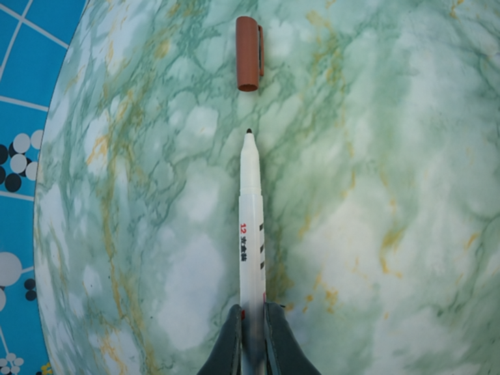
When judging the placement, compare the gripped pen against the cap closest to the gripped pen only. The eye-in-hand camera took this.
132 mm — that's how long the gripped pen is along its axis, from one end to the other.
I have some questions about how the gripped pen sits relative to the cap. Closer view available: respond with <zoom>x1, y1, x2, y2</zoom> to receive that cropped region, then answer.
<zoom>170, 30, 330, 190</zoom>
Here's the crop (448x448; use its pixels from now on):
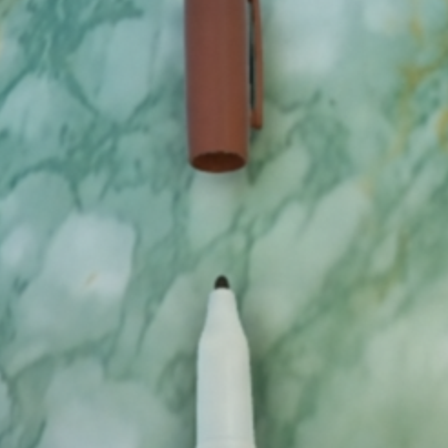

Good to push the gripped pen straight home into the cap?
No. Swing the gripped pen's tail end 15° farther from the camera, pivoting on its leading end. Then slide it straight in.
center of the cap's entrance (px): (218, 162)
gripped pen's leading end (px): (221, 275)
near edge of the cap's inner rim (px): (218, 151)
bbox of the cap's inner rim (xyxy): [191, 152, 245, 172]
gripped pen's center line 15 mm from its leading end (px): (223, 358)
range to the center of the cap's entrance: 12.6 cm
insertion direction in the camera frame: [-0.02, -1.00, 0.00]
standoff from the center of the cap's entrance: 20.8 mm
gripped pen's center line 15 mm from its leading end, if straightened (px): (223, 364)
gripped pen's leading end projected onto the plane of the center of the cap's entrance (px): (219, 161)
